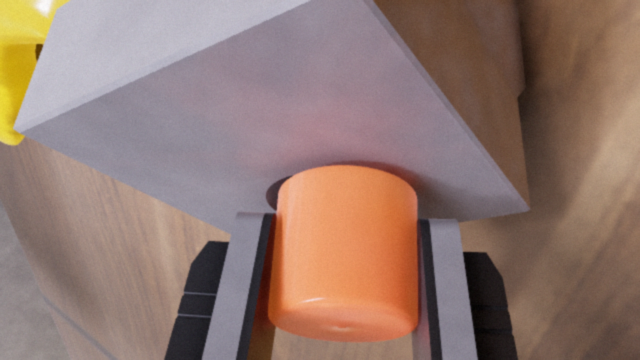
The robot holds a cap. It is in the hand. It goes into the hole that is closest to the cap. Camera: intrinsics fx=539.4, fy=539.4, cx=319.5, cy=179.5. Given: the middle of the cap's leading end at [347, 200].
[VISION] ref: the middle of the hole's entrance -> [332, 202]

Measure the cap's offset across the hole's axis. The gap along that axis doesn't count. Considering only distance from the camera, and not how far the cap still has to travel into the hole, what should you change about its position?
Move it farther from the camera
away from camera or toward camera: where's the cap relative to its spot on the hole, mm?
toward camera, 8.0 mm
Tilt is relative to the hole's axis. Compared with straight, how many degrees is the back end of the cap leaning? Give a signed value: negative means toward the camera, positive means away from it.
-2.9°
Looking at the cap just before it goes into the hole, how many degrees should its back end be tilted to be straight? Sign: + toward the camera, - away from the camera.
-2.9°
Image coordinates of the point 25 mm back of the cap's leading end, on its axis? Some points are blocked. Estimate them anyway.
[341, 327]
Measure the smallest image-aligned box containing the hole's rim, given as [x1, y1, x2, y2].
[265, 171, 399, 226]
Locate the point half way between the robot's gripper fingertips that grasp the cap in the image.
[344, 272]
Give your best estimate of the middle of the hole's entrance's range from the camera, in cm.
11.5 cm
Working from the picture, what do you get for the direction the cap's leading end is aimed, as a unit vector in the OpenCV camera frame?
[0.06, -0.87, 0.49]
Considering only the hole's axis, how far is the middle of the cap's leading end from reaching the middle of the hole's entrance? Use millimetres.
2.9 mm
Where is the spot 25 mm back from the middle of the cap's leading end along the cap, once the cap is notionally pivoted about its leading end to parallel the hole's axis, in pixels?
[341, 329]
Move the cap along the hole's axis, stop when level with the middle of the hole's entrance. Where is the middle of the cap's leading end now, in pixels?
[347, 186]
